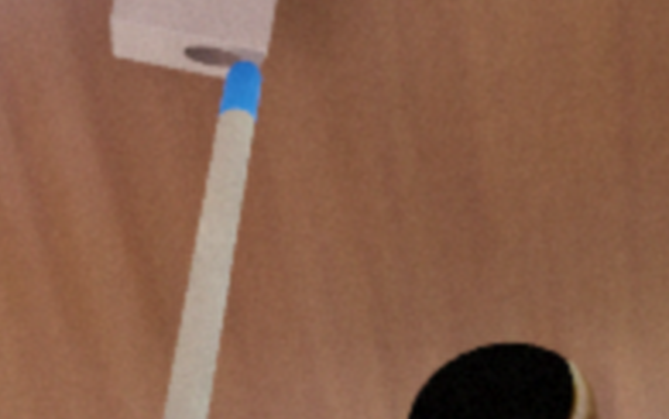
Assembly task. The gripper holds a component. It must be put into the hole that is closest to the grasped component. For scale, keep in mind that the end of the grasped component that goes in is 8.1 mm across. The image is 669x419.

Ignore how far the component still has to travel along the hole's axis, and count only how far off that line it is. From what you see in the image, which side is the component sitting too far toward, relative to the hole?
The right

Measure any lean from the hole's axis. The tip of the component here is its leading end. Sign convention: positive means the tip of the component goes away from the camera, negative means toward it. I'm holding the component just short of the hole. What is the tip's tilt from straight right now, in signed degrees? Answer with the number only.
24

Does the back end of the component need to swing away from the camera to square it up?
Yes
